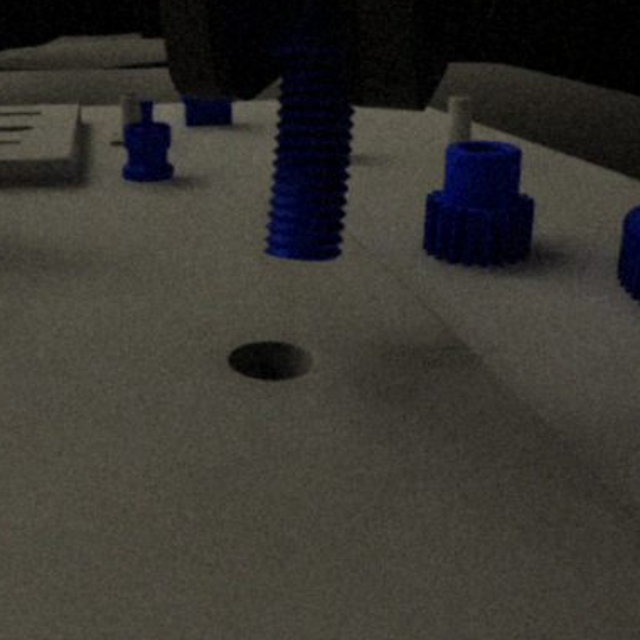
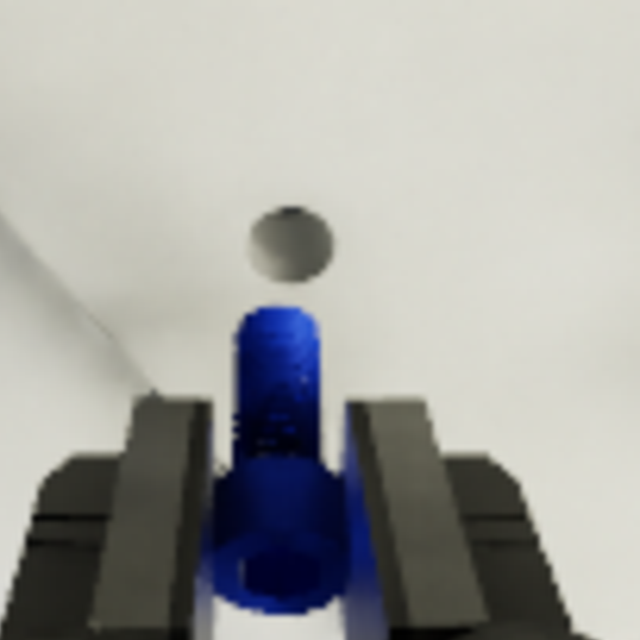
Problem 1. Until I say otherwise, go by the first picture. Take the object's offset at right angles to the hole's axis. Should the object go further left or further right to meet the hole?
left

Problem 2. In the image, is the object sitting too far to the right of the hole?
Yes

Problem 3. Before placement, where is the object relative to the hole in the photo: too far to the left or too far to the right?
It's too far to the right.

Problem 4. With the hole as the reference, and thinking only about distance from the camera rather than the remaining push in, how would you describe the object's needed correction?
Closer to the camera

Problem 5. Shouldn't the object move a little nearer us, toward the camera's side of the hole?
Yes

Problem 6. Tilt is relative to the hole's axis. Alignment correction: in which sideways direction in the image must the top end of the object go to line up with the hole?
Left

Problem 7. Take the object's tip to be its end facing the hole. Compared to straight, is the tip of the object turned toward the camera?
Yes

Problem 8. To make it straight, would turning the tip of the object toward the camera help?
No

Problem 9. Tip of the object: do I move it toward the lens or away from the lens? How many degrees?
Away from the lens, 10°
